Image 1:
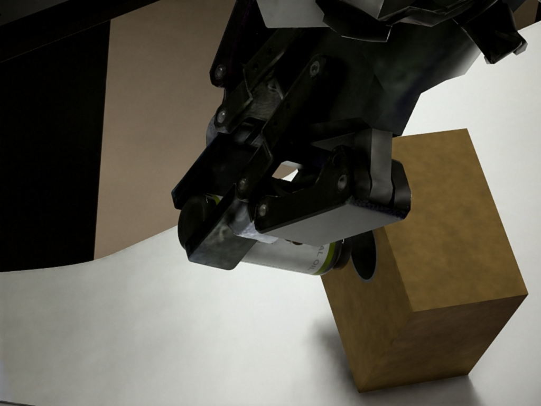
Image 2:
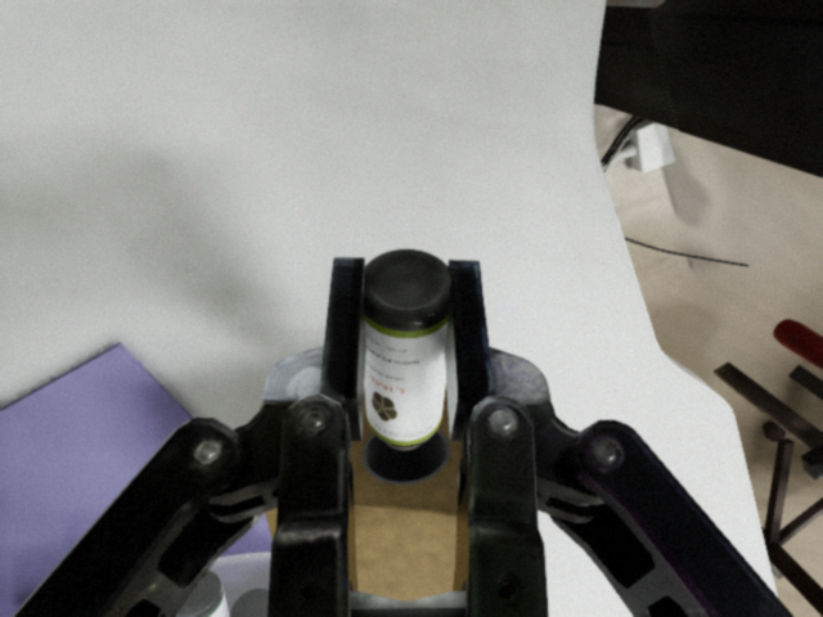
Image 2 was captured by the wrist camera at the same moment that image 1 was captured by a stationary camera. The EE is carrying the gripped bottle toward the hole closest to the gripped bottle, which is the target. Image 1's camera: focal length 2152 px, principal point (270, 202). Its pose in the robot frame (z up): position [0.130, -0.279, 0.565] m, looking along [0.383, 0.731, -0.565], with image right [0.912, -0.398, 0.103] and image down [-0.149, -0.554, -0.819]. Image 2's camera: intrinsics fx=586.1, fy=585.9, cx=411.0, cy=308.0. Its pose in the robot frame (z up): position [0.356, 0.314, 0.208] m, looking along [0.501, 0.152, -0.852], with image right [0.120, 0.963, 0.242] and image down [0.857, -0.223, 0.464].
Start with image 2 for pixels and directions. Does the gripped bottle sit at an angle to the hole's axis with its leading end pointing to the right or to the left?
Left

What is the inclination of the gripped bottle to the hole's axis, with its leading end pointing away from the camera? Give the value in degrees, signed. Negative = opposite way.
20
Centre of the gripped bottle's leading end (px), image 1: (340, 250)
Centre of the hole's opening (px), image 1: (362, 246)
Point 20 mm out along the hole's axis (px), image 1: (316, 253)
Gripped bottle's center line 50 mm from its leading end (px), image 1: (235, 229)
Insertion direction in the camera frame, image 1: [0.93, -0.12, 0.35]
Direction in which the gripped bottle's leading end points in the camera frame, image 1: [0.84, 0.17, 0.52]
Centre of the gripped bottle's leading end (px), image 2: (404, 428)
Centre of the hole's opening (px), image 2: (406, 451)
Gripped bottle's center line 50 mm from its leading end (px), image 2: (405, 332)
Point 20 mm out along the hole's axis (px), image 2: (401, 403)
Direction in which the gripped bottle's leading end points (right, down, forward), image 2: [-0.02, 0.65, 0.76]
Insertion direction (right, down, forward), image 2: [0.07, 0.87, 0.49]
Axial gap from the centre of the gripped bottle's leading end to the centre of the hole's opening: 9.5 mm
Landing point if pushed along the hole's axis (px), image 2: (406, 449)
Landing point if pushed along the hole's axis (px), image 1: (362, 247)
